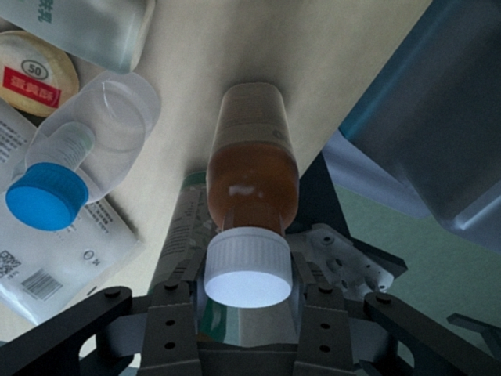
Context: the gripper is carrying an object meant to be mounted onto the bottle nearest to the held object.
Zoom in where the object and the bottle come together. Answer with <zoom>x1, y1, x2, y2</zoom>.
<zoom>180, 180, 320, 320</zoom>
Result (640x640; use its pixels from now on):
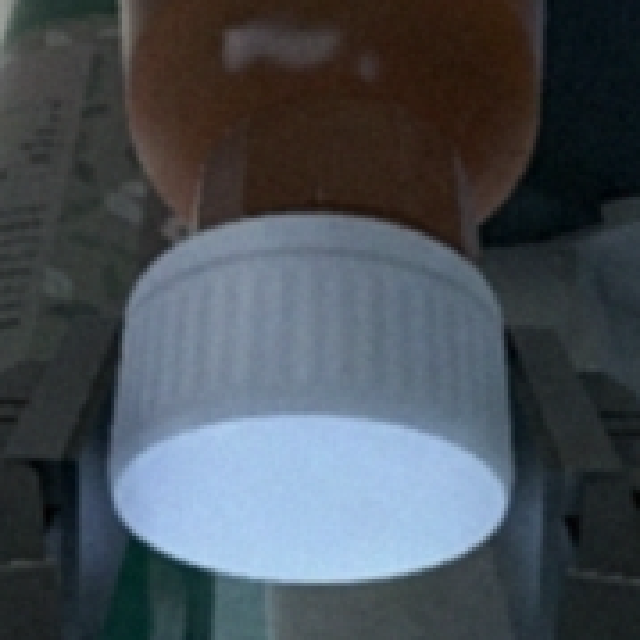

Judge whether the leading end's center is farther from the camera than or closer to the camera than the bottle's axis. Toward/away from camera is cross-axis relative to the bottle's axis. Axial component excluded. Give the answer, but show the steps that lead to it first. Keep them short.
Leading end at [313, 314], bottle at [333, 308]
Gap along the axis ≈ 5.7 mm
Pushed straight on, it lands at [314, 273]
Its miss has a component of 34.7 px closer to the camera
Scale that way ≈ 6.27 px/mm
Offset = 34.7 / 6.27 = 5.5 mm
So: closer

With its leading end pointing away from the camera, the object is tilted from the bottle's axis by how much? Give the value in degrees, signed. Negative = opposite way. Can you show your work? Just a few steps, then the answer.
Leading end at [313, 314]
20 mm back along its center line: [310, 499]
If it were straight, that would be at [311, 479]
The difference has a component of 22.1 px farther from the camera
At about 6.35 px/mm, that's 22.1 / 6.35 = 3.5 mm
Its tail end leans asin(3.5 / 20) = 10° that way, so its leading end points closer to the camera
So: -10

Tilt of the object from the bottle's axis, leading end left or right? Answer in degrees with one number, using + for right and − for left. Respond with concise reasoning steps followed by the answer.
Leading end at [313, 314]
20 mm back along its center line: [310, 499]
If it were straight, that would be at [311, 479]
The difference has a component of 1.8 px left
At about 10.67 px/mm, that's 1.8 / 10.67 = 0.2 mm
Its tail end leans asin(0.2 / 20) = 1° that way, so its leading end points right
So: 1

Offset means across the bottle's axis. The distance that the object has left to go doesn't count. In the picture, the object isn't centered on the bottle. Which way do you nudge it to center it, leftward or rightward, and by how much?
Rightward, 2.0 mm

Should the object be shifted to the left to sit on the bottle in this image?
No

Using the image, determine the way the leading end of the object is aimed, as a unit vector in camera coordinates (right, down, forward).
[0.01, -0.74, 0.67]
